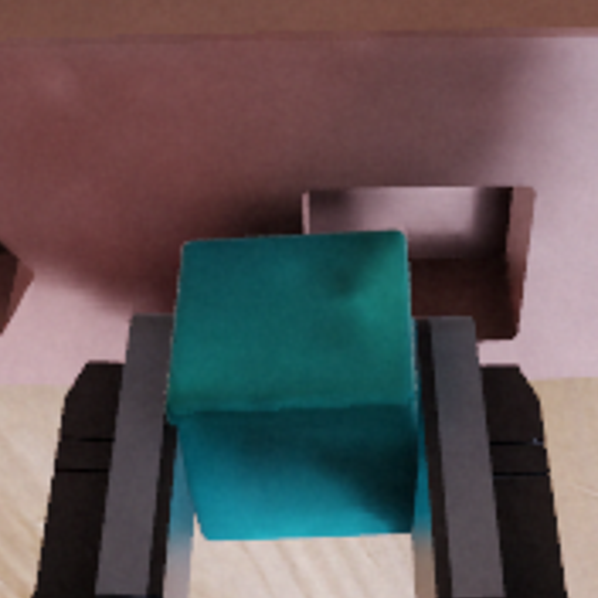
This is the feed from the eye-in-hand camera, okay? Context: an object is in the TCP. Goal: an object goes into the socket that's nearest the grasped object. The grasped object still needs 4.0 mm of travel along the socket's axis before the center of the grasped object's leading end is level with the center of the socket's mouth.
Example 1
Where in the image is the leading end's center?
[303, 306]
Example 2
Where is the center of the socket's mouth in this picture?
[417, 270]
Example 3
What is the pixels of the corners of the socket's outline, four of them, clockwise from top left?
[302, 189], [537, 185], [517, 340], [309, 345]
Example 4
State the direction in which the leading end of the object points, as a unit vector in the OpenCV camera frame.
[-0.01, -0.66, 0.75]
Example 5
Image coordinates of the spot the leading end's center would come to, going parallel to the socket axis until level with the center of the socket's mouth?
[303, 283]
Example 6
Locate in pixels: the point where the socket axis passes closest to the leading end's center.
[418, 294]
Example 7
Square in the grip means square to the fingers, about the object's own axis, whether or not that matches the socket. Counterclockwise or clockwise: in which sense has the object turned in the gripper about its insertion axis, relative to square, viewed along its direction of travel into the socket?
Counterclockwise
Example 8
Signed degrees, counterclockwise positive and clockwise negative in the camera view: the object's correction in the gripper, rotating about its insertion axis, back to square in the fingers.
-5.2°
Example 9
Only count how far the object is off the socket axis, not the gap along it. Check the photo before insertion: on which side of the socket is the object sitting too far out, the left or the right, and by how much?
The left, 14.2 mm
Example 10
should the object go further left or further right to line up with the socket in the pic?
further right
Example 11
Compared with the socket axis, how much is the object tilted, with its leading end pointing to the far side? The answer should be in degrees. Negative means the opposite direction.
0.1
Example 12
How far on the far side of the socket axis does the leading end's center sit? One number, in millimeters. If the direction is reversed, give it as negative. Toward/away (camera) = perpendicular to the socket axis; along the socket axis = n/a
1.7
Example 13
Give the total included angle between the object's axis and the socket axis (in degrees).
0.2 degrees
